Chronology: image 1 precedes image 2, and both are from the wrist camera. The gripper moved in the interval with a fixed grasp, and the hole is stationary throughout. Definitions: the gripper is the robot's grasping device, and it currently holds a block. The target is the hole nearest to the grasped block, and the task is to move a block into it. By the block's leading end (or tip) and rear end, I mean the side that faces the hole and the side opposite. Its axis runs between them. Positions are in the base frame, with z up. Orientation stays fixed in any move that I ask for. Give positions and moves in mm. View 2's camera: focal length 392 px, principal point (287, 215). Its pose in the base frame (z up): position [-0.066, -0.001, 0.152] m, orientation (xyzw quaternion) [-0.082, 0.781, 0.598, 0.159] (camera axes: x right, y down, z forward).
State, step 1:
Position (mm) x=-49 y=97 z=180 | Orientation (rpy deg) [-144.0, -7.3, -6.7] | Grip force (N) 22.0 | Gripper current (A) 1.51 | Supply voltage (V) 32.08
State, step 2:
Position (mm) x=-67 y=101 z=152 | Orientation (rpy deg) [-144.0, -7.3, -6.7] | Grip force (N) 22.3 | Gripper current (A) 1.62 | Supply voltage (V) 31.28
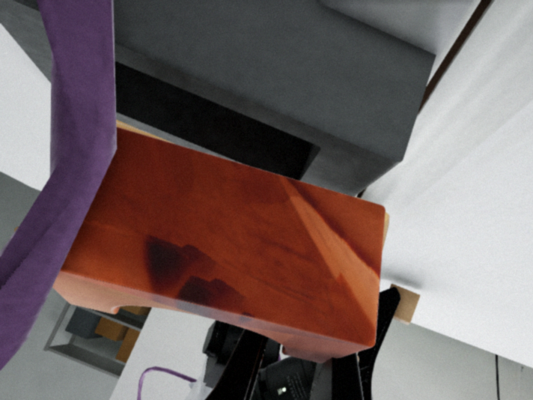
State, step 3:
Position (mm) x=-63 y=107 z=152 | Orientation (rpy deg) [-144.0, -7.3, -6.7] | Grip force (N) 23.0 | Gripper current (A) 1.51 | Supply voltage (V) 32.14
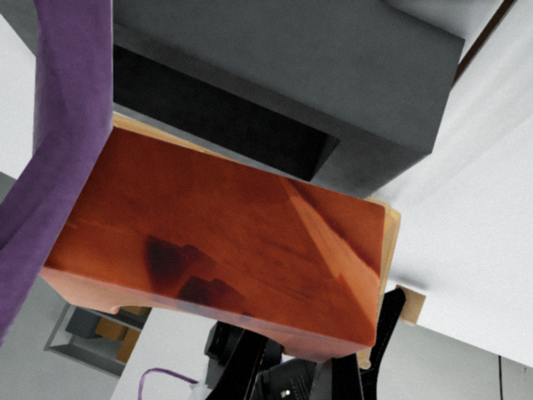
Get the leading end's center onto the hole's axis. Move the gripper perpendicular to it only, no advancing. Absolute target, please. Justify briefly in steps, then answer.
Now at x=-63 y=107 z=152
Move by x=14 y=-7 z=0
x: -63 + 14 = -49
y: 107 - 7 = 100
z: 152 + 0 = 152
Answer: x=-49 y=100 z=152
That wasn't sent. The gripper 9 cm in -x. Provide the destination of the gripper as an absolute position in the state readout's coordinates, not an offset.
x=-153 y=107 z=152
